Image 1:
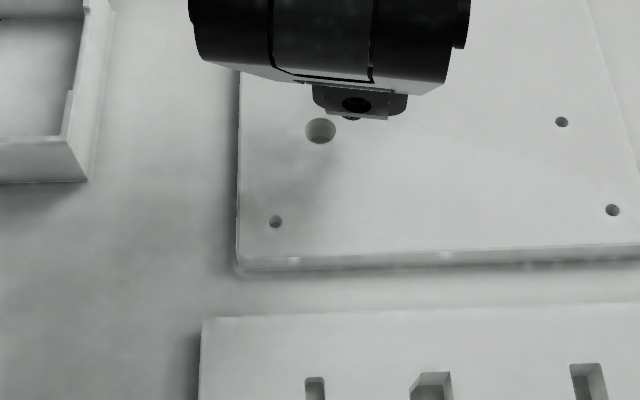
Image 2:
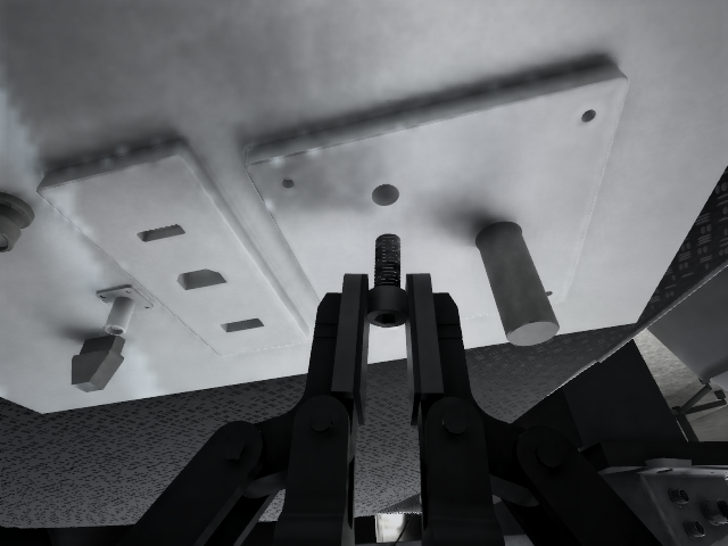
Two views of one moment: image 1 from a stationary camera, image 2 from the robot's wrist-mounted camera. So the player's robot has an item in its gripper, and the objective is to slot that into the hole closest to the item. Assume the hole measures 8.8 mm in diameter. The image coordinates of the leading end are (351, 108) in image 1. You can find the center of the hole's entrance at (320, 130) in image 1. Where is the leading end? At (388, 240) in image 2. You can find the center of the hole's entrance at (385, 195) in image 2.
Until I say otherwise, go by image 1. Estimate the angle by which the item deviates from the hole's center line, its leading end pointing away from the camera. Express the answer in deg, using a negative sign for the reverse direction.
6.7
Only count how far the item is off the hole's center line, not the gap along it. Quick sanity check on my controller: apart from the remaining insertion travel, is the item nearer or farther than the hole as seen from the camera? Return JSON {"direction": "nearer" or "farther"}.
{"direction": "nearer"}
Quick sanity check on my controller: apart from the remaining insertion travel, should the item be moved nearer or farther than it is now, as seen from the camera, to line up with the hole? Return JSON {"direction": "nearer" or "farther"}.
{"direction": "farther"}
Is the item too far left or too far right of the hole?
right
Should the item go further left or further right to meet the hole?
left
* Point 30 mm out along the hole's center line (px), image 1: (320, 60)
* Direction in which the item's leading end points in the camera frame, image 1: [-0.11, 0.39, 0.91]
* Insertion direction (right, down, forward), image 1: [0.00, 0.50, 0.87]
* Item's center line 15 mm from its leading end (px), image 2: (387, 280)
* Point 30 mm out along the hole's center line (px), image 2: (394, 265)
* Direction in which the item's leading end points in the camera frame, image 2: [0.04, -0.85, 0.52]
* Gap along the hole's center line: 12 mm
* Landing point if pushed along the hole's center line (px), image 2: (384, 214)
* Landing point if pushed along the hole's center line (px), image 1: (350, 134)
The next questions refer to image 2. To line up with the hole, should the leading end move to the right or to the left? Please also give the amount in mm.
1 mm right
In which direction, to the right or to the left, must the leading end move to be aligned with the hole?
Right
